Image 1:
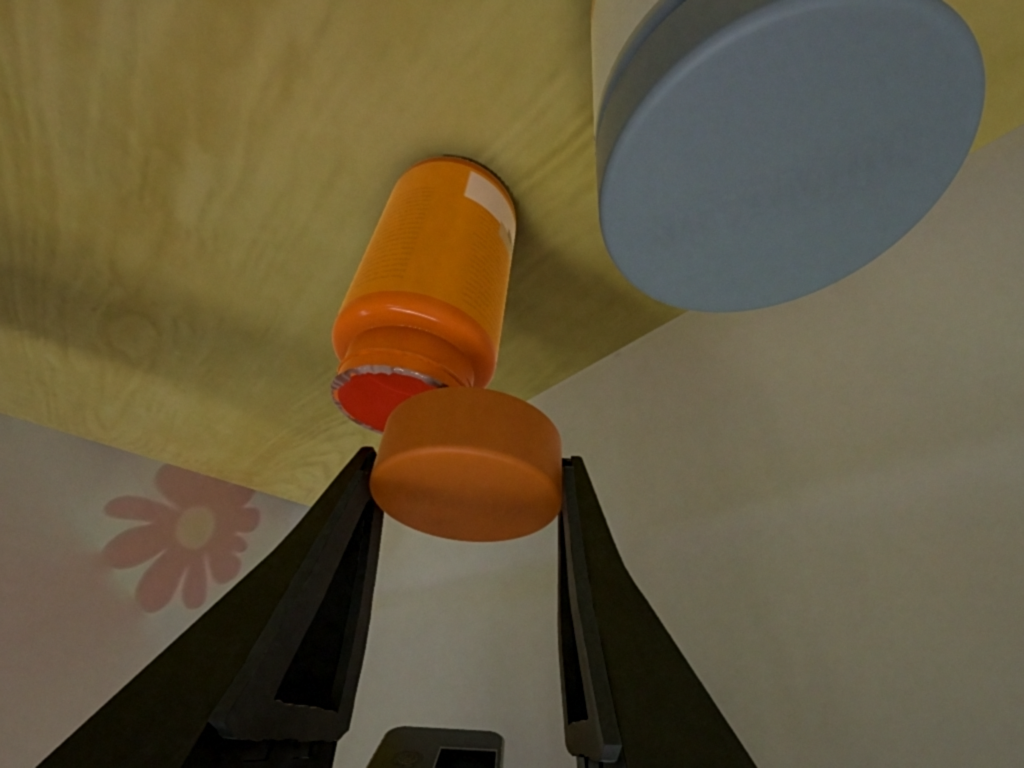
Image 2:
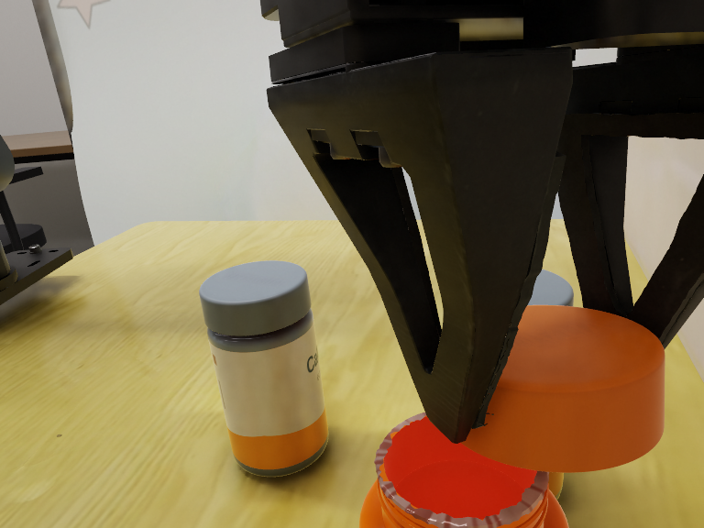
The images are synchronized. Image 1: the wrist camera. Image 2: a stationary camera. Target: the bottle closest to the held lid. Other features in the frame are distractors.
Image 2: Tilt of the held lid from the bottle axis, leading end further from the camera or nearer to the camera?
nearer
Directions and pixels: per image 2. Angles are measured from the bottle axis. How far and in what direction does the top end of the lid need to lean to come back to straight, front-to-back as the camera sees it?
7° toward the camera
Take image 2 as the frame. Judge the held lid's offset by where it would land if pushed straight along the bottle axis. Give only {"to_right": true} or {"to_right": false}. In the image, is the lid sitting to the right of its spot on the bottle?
{"to_right": true}
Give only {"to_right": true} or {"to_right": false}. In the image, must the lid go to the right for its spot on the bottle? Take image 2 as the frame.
{"to_right": false}
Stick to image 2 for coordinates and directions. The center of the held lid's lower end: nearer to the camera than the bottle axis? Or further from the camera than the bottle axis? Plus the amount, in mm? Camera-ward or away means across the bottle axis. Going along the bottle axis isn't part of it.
further, 11.5 mm
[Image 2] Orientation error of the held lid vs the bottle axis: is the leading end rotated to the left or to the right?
right
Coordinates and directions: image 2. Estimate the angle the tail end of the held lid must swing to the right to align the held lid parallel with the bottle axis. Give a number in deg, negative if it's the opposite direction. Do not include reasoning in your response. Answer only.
3
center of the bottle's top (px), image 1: (400, 409)
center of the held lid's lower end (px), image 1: (473, 444)
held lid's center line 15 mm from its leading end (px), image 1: (467, 491)
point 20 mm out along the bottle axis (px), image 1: (382, 472)
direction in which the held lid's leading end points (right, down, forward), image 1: [0.06, -0.73, 0.68]
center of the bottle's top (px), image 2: (458, 458)
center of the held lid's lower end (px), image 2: (544, 409)
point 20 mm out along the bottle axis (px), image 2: (457, 387)
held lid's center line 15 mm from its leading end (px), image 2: (543, 352)
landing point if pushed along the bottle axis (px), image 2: (543, 434)
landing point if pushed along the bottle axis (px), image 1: (477, 421)
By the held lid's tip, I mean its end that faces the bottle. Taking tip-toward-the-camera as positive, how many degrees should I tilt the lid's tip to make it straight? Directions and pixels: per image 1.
7 degrees
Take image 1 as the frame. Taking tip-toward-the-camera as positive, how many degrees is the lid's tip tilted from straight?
-7 degrees
